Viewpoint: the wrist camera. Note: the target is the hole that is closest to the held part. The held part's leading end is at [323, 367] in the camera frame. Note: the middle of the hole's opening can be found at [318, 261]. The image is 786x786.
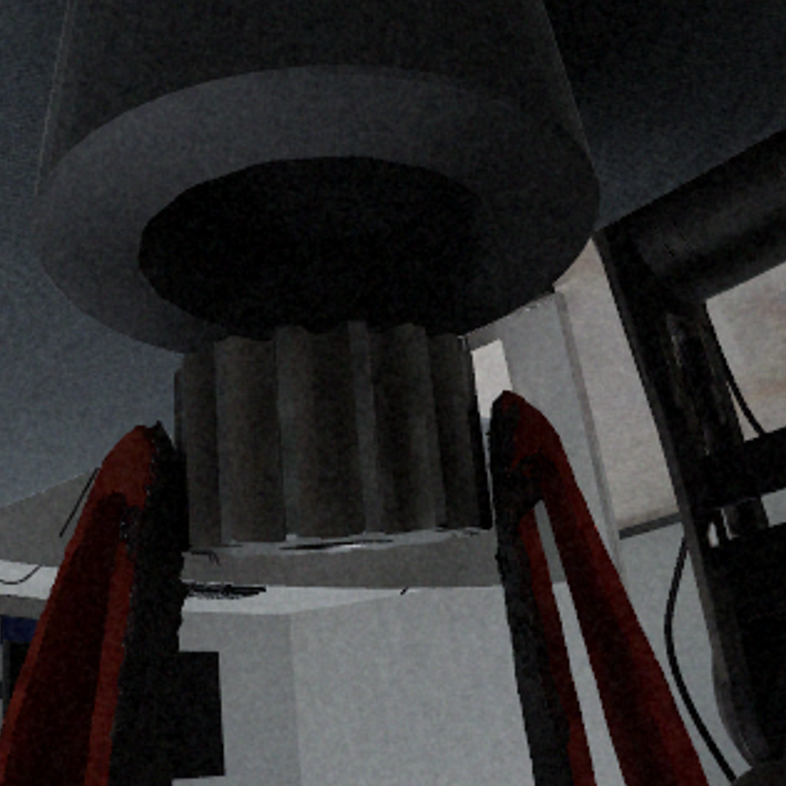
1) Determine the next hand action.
Tilt the held part's back end 6 deg nearer to the camera, pivoting on its leading end. Shift the held part 23.4 mm nearer to the camera. Then slide it straight in.
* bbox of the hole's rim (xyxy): [137, 155, 498, 333]
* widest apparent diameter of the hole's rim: 362 px
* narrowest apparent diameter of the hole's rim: 176 px
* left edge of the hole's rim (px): [140, 272]
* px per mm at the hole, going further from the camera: 3.9
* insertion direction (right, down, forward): [-0.08, -0.83, 0.56]
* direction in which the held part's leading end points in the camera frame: [-0.08, -0.88, 0.47]
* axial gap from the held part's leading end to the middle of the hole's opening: 4.6 mm
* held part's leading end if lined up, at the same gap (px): [321, 295]
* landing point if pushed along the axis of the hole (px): [320, 338]
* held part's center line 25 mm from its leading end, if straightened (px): [335, 539]
